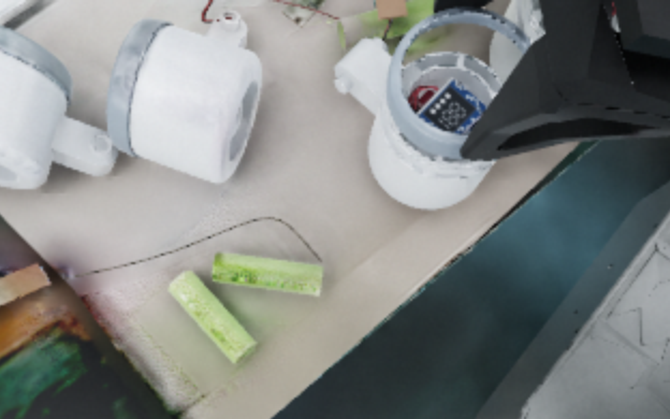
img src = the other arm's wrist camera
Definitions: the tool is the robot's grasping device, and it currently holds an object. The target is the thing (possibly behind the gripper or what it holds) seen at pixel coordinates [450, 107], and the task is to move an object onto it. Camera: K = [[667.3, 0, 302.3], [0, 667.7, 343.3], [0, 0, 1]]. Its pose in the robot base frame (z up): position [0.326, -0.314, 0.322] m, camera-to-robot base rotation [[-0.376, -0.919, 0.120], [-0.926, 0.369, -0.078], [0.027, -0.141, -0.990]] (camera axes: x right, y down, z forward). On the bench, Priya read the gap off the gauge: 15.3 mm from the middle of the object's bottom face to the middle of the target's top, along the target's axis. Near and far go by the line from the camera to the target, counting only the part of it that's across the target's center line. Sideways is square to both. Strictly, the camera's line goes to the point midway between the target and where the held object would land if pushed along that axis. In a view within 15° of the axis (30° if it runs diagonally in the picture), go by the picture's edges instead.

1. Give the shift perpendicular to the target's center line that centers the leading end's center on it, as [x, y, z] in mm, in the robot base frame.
[-0.1, 0.4, 0.0]
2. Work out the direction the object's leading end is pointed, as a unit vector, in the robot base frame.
[-0.04, -0.10, -0.99]
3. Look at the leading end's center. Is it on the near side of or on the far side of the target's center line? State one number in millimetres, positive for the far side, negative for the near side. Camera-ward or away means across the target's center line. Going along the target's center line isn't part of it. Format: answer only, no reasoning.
0.3
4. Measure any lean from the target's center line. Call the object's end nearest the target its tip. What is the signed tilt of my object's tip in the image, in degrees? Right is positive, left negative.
6°
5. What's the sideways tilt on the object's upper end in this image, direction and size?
Left, 6°
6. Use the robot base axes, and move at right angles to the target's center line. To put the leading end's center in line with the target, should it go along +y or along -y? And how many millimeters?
+y, 0.4 mm
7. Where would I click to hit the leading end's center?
x=460, y=88
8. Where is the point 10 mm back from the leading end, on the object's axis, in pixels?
x=464, y=74
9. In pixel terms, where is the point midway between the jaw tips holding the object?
x=460, y=84
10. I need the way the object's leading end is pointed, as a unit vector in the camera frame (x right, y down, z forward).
[0.08, 0.14, 0.99]
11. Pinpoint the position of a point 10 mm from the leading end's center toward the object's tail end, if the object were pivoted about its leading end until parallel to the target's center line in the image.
x=467, y=74
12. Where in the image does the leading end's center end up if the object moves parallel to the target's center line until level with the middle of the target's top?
x=451, y=106
